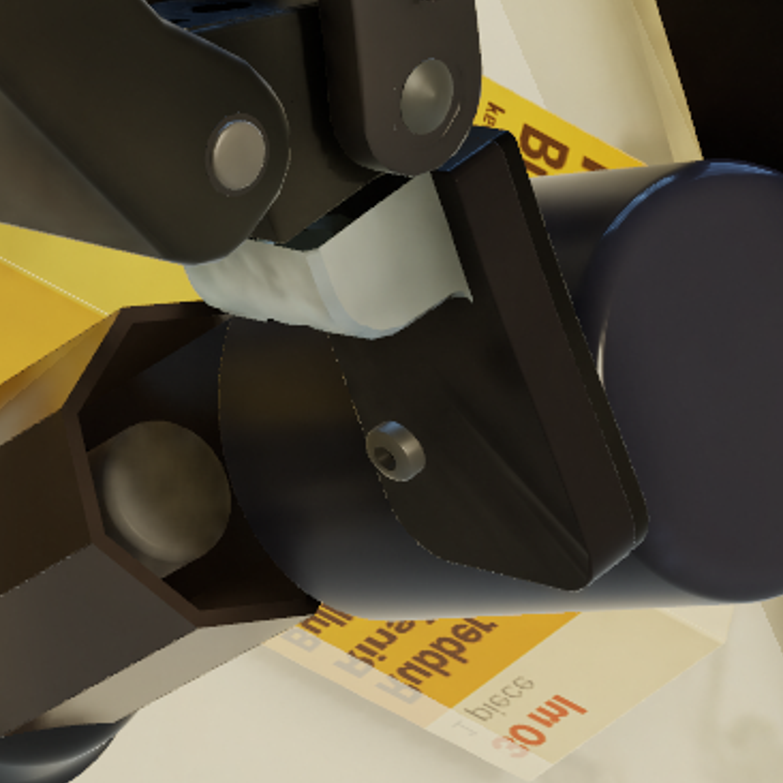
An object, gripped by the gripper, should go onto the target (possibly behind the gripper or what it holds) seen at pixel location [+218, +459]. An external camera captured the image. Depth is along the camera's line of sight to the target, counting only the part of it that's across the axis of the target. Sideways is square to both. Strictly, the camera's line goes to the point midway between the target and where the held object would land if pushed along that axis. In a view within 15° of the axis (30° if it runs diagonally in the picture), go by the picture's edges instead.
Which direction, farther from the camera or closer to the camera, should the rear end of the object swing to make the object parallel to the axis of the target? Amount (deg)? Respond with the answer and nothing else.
1° closer

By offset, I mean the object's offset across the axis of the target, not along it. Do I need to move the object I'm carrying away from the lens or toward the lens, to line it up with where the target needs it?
I need to move it toward the lens.

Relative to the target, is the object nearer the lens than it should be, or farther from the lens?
Farther

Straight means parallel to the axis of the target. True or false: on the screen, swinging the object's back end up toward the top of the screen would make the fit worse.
False

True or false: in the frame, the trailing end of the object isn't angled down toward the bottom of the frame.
False
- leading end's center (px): (384, 407)
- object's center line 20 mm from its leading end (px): (546, 394)
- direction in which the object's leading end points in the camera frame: [-0.63, 0.08, 0.77]
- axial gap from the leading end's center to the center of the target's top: 5.1 mm
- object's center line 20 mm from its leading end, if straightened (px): (515, 332)
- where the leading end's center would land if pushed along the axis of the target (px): (352, 425)
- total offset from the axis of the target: 13.6 mm
